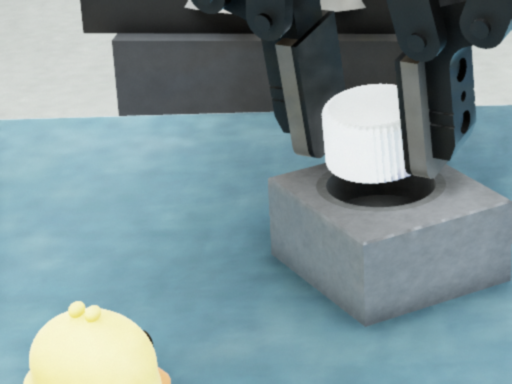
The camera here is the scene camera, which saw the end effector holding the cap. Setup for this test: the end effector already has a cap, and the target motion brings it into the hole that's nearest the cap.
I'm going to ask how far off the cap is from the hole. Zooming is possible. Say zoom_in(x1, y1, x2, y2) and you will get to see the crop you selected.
zoom_in(260, 50, 460, 250)
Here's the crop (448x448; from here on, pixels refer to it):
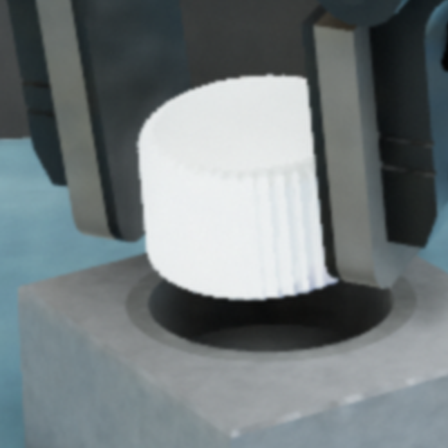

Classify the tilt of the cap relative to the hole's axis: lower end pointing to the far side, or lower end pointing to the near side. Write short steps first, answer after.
If it were straight, the cap would be seen about 67° from end-on
It's seen about 61° from end-on
Its top leans 67 - 61 = 6° to the near side, so its lower end points to the far side
Answer: Far side

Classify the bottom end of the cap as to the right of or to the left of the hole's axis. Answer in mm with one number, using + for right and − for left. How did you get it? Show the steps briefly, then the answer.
Lower end at (264, 242), hole at (270, 300)
Gap along the axis ≈ 4.8 mm
Pushed straight in, it lands at (265, 277)
Its miss has a component of 4.8 px left
Scale that way ≈ 7.95 px/mm
Offset = 4.8 / 7.95 = 0.6 mm
Answer: -0.6

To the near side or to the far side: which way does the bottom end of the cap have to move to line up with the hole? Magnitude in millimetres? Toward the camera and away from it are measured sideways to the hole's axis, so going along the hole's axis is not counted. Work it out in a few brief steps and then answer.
Lower end at (264, 242), hole at (270, 300)
Gap along the axis ≈ 4.8 mm
Pushed straight in, it lands at (265, 277)
Its miss has a component of 23.8 px to the far side
Scale that way ≈ 3.19 px/mm
Offset = 23.8 / 3.19 = 7.5 mm
Answer: 7.5 mm to the near side

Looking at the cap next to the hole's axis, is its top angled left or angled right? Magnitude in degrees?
3° left

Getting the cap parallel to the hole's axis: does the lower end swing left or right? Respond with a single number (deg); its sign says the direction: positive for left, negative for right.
+3
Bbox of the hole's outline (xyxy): [148, 252, 394, 352]
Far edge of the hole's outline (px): (269, 252)
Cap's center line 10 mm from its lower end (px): (258, 172)
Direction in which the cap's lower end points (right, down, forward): [0.12, 0.86, 0.49]
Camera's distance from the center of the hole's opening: 41.7 cm
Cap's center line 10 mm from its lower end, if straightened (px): (263, 168)
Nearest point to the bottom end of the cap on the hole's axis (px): (269, 265)
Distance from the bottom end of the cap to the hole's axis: 7.5 mm
